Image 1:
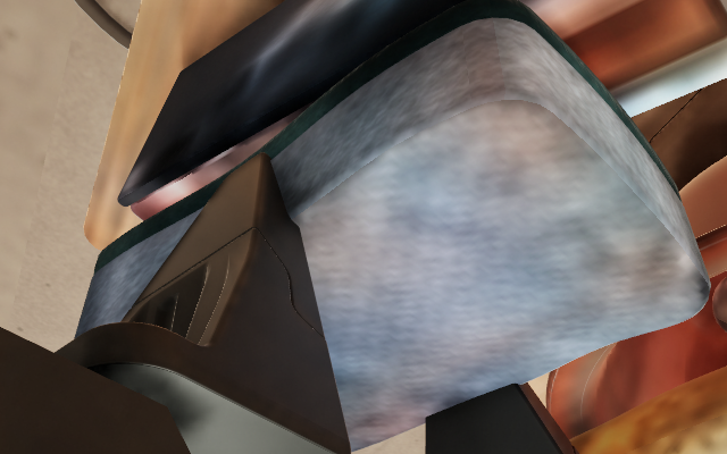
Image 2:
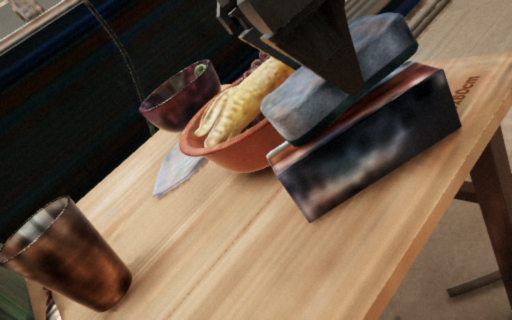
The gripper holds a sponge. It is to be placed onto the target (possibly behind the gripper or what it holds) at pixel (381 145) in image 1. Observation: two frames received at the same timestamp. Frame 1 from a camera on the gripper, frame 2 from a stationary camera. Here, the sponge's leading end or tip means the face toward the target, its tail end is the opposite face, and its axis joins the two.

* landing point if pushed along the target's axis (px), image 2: x=348, y=108
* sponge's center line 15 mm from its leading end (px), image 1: x=372, y=286
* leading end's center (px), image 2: x=340, y=92
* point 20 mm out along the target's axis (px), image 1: x=367, y=214
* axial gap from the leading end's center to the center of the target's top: 15.5 mm
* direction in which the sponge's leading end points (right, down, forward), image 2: [0.63, 0.69, 0.37]
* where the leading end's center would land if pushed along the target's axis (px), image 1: x=382, y=176
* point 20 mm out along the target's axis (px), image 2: x=336, y=93
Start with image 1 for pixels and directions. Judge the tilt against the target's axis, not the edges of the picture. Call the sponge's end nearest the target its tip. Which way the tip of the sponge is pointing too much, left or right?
It points too much to the left.
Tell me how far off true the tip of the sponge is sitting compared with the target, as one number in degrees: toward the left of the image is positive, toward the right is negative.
9°
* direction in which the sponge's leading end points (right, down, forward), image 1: [0.01, -0.74, 0.67]
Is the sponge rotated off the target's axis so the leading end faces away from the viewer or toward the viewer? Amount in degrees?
1 deg away
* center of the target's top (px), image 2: x=347, y=115
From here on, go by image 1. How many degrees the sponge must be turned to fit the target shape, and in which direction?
2° clockwise
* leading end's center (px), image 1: x=372, y=228
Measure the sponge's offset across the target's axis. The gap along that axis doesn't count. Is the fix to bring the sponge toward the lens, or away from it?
Toward the lens, 8.8 mm.
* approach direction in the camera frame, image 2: [0.51, 0.72, 0.46]
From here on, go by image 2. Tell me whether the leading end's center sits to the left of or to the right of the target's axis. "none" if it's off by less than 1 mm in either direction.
right
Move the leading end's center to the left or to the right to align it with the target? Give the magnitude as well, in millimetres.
3.5 mm left
